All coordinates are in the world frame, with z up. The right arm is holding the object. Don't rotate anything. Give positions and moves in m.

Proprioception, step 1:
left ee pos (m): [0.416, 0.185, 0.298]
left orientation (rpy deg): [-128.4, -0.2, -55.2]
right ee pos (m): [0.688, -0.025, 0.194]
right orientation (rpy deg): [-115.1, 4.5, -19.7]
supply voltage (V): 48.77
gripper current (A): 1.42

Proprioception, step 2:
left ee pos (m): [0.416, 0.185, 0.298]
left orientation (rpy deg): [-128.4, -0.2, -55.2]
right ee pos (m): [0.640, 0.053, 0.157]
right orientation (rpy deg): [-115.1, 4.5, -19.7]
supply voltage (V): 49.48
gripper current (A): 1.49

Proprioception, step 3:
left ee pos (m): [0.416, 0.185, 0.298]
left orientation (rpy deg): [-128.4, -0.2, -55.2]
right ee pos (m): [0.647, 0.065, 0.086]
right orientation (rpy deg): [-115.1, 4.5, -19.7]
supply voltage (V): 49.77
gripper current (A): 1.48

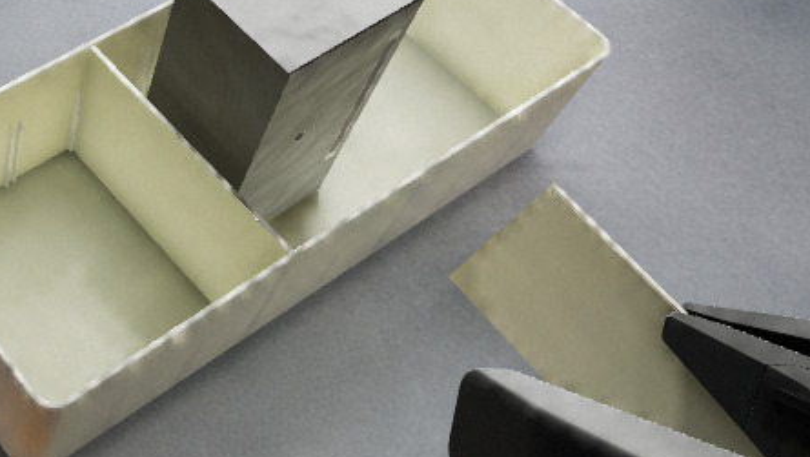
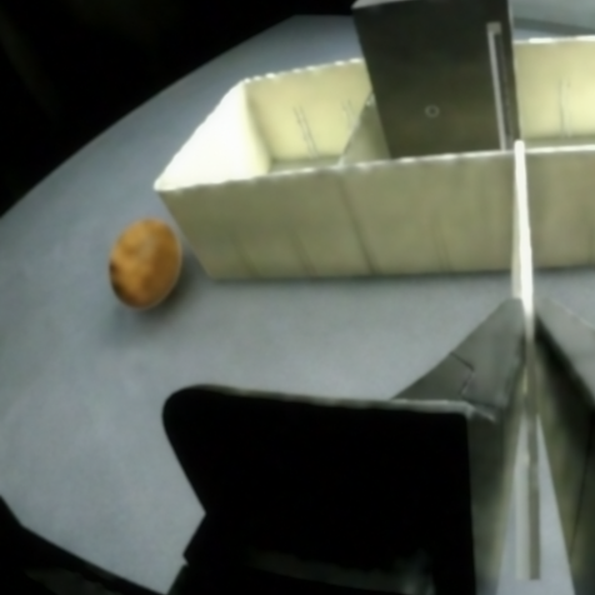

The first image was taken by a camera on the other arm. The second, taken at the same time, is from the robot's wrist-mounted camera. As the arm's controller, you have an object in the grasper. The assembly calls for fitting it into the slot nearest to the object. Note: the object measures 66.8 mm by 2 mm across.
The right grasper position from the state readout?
[0.647, 0.065, 0.086]
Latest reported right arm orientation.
[-115.1, 4.5, -19.7]
